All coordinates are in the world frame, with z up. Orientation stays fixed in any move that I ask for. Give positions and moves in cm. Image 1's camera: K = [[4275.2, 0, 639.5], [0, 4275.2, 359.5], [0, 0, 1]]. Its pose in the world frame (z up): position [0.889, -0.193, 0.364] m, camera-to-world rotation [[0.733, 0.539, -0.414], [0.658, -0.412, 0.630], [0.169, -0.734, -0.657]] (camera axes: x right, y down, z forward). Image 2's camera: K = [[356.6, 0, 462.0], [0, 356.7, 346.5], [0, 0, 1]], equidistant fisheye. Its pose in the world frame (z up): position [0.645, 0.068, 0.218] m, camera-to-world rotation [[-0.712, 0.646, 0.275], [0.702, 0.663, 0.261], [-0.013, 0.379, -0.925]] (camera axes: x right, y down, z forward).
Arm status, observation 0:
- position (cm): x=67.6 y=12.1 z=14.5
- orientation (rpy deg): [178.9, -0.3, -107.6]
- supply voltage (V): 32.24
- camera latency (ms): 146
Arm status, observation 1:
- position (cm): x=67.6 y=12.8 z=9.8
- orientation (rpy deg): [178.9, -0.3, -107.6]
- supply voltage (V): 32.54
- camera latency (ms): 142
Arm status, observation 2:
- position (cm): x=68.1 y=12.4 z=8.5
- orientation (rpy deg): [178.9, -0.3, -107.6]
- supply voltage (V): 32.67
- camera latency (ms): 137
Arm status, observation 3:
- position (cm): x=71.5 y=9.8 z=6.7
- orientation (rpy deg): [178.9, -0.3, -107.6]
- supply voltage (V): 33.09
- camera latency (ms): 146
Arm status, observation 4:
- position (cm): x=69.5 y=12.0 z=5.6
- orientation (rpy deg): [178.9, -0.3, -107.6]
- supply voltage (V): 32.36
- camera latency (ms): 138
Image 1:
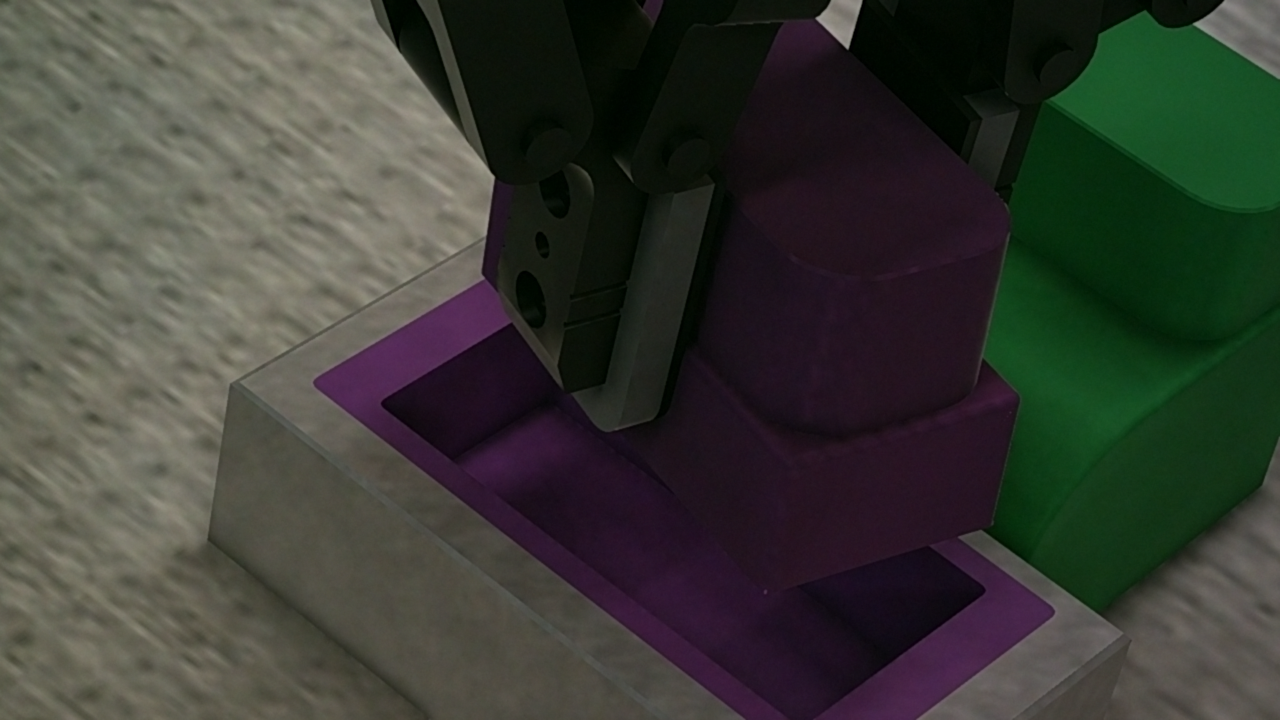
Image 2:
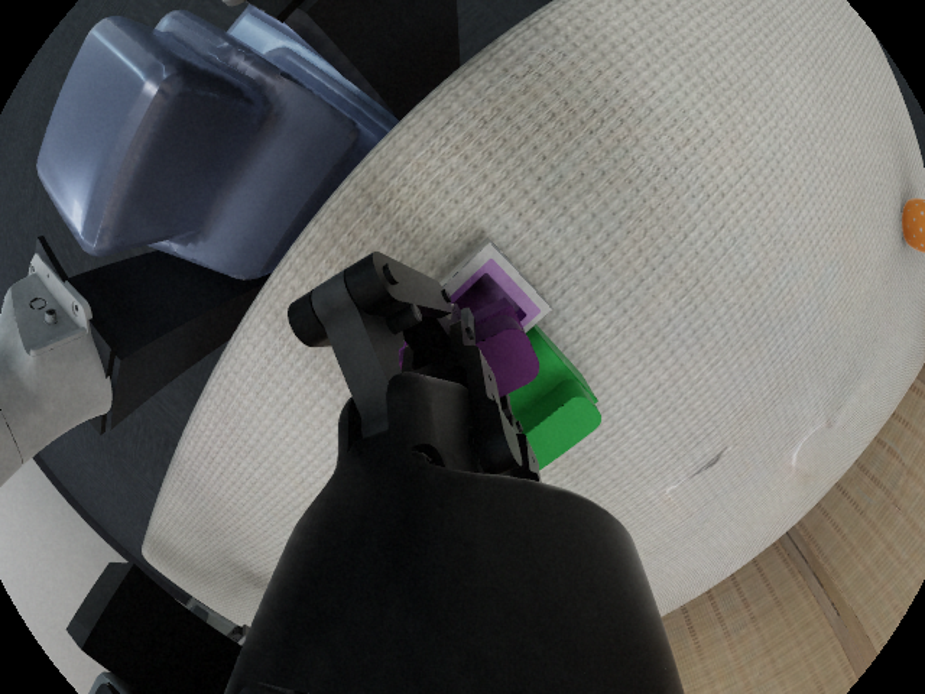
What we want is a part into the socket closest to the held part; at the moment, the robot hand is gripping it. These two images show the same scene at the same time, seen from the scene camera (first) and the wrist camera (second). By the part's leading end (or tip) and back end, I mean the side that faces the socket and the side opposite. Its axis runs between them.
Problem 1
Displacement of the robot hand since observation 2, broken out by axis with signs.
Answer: x=1.4 y=-0.4 z=-2.9
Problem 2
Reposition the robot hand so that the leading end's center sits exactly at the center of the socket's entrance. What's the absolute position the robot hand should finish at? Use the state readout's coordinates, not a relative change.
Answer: x=69.3 y=11.8 z=4.0
